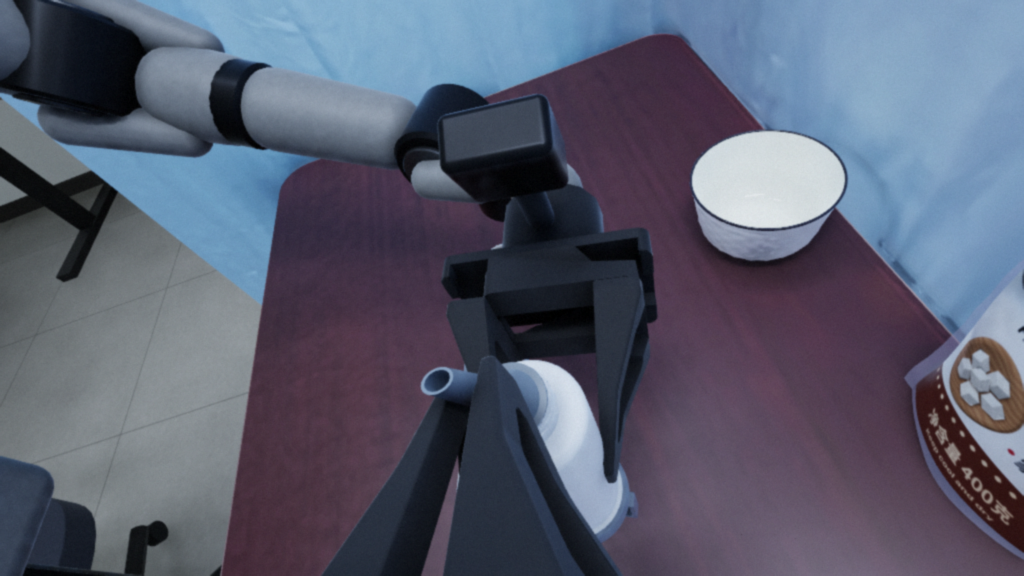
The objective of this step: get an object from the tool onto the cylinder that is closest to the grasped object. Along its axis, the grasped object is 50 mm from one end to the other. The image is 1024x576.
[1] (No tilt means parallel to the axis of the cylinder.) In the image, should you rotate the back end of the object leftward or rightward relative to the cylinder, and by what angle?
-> Rightward, 5.6°
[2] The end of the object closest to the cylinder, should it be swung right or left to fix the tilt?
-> It should be swung left.
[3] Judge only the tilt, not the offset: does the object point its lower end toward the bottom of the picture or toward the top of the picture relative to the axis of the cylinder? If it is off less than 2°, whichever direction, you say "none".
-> up
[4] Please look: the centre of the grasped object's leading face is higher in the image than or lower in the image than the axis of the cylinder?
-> lower
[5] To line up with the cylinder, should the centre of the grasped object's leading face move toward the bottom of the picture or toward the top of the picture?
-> up
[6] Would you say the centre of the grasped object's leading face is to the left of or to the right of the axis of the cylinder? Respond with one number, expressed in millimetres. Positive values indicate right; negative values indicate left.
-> 1.8
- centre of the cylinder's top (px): [512, 398]
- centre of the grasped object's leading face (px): [512, 399]
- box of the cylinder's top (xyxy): [475, 363, 551, 437]
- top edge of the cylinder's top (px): [512, 363]
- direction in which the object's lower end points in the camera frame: [0.35, 0.29, 0.89]
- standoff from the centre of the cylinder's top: 6.7 mm
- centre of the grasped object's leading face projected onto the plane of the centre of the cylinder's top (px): [517, 407]
